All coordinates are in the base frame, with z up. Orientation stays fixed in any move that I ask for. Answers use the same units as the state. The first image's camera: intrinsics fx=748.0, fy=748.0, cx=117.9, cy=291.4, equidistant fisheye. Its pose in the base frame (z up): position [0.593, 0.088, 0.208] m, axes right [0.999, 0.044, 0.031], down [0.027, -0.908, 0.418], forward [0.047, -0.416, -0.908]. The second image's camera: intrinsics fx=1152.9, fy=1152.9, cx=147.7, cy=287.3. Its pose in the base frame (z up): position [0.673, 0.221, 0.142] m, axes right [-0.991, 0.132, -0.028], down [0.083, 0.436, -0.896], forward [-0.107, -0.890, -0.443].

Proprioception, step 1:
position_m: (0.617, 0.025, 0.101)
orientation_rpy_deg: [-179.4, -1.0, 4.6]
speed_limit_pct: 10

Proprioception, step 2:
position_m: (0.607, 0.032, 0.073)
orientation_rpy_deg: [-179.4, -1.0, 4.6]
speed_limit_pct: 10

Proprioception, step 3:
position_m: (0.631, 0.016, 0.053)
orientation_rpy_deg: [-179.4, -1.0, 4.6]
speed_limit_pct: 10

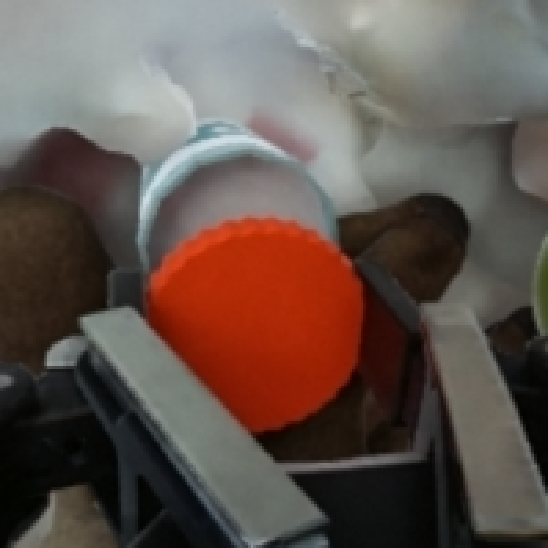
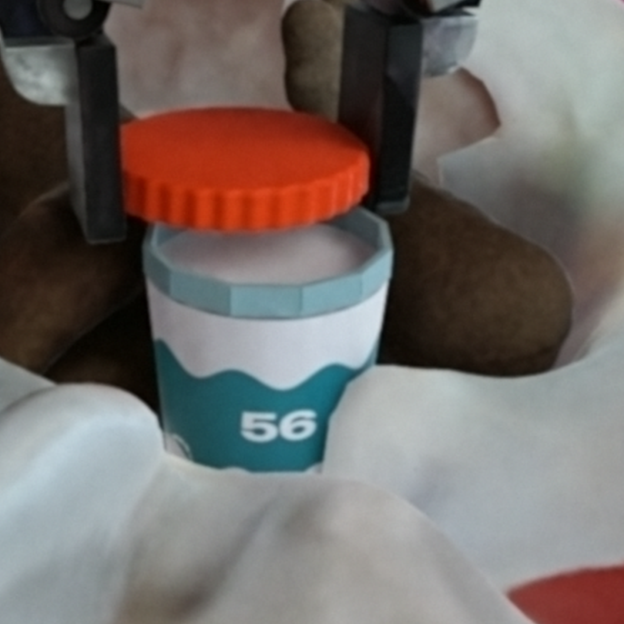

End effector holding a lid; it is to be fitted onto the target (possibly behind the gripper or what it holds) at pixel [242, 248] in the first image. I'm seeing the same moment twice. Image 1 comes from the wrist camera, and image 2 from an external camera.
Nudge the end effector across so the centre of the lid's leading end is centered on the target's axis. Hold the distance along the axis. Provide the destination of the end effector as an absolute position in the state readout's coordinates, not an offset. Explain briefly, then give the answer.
Now at (0.631, 0.016, 0.053)
Move by (-0.003, 0.016, 0.000)
x: 0.631 - 0.003 = 0.628
y: 0.016 + 0.016 = 0.032
z: 0.053 + 0.000 = 0.053
Answer: (0.628, 0.032, 0.053)
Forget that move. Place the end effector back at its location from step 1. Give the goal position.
(0.617, 0.025, 0.101)
